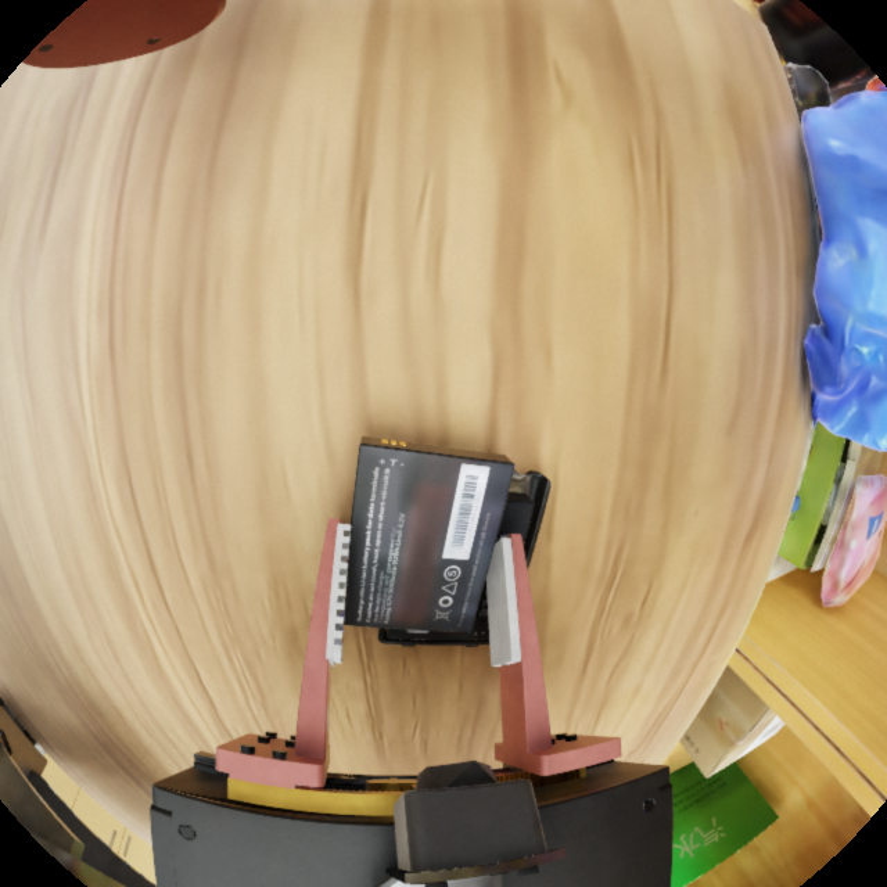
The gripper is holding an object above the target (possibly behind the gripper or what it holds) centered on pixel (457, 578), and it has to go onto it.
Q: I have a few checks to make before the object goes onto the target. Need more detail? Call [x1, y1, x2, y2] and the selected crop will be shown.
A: [180, 230, 700, 750]
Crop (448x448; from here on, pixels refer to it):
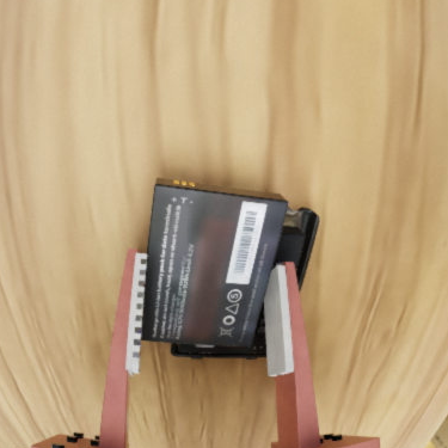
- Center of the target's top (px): (239, 299)
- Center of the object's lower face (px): (206, 266)
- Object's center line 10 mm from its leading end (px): (208, 278)
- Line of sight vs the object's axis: 30 degrees
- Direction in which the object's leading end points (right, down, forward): [-0.16, -0.26, 0.95]
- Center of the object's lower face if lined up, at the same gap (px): (241, 305)
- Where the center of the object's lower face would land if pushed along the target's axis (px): (204, 260)
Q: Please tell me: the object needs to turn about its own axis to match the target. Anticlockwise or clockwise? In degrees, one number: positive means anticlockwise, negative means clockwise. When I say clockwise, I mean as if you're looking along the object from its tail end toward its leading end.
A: +1
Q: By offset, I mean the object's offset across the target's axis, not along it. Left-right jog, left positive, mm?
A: -10 mm
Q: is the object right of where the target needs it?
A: no
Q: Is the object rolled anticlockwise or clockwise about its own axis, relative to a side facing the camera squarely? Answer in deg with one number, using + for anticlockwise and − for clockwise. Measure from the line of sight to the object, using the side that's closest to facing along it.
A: -19
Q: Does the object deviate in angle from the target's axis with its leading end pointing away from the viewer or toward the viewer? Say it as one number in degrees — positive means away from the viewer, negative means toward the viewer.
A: 0
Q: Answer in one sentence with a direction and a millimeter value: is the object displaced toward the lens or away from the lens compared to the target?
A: It is displaced 25 mm toward the lens.
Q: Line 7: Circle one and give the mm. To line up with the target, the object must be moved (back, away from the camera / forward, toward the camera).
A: Back, away from the camera, 25 mm
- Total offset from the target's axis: 27 mm
